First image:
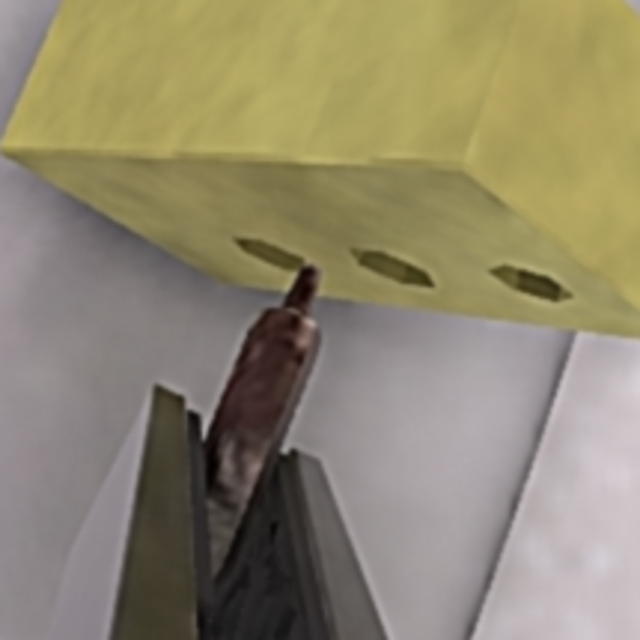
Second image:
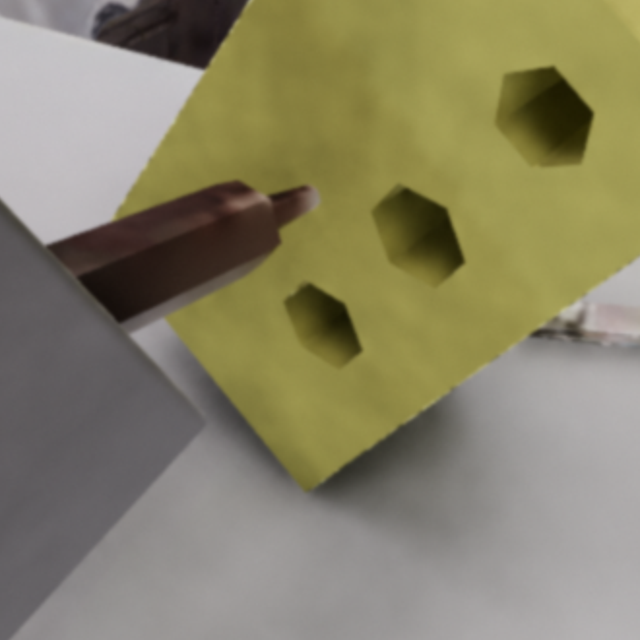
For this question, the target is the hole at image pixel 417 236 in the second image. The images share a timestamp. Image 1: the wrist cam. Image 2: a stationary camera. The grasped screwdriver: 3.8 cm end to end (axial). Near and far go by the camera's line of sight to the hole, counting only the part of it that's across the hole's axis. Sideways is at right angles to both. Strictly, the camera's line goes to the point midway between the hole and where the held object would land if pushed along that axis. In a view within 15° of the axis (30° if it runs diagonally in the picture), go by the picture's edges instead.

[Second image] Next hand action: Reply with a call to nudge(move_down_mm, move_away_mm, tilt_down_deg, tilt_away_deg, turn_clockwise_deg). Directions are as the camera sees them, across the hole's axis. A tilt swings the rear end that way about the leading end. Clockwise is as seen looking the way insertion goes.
nudge(8.9, -3.8, 6, 4, 0)
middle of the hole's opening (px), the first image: [392, 268]
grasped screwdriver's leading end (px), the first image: [313, 267]
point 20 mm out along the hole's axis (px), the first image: [333, 428]
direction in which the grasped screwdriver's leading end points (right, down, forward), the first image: [0.36, -0.89, 0.28]
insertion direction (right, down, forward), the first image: [0.35, -0.92, 0.15]
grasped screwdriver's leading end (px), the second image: [311, 196]
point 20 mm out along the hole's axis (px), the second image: [247, 368]
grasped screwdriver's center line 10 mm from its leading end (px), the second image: [218, 235]
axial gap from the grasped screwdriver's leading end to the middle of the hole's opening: 4.4 mm
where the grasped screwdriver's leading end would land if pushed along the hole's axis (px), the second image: [344, 176]
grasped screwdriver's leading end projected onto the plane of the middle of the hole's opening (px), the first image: [326, 233]
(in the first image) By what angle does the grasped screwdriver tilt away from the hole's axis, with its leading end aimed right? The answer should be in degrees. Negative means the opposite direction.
+1
